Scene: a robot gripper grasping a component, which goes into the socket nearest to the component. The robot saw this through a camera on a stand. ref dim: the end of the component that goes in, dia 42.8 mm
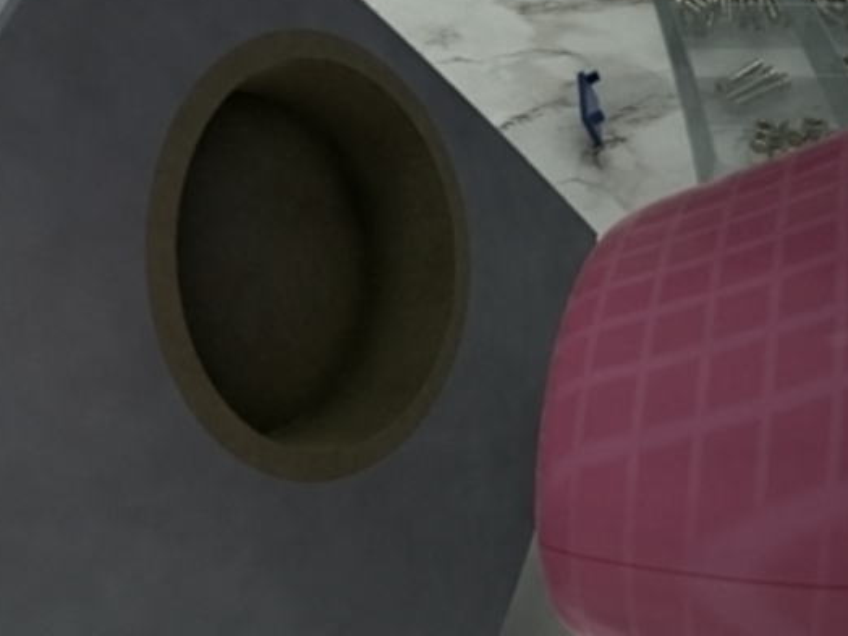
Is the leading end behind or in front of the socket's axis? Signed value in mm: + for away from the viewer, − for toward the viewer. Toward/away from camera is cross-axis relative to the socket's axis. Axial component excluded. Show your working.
Leading end at [622, 426], socket at [339, 251]
Gap along the axis ≈ 28.6 mm
Pushed straight in, it lands at [394, 422]
Its miss has a component of 60.2 px away from the viewer
Scale that way ≈ 5.96 px/mm
Offset = 60.2 / 5.96 = 10.1 mm
Final answer: 10.1
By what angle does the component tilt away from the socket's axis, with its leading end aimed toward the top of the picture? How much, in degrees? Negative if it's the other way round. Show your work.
Leading end at [622, 426]
10 mm back along its center line: [721, 423]
If it were straight, that would be at [721, 421]
The difference has a component of 2.1 px toward the bottom of the picture
At about 11.51 px/mm, that's 2.1 / 11.51 = 0.2 mm
Its back end leans asin(0.2 / 10) = 1° that way, so its leading end points toward the top of the picture
Final answer: 1
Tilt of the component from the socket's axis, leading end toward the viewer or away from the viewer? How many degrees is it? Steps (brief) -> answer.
If it were straight, the component would be seen about 66° from end-on
It's seen about 67° from end-on
Its back end leans 67 - 66 = 1° away from the viewer, so its leading end points toward the viewer
Final answer: toward, 1°
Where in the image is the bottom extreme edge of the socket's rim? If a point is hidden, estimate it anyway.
[331, 451]
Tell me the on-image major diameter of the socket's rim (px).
393 px
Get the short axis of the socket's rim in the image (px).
279 px
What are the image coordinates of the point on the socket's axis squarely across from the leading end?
[572, 211]
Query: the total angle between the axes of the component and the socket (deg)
2°
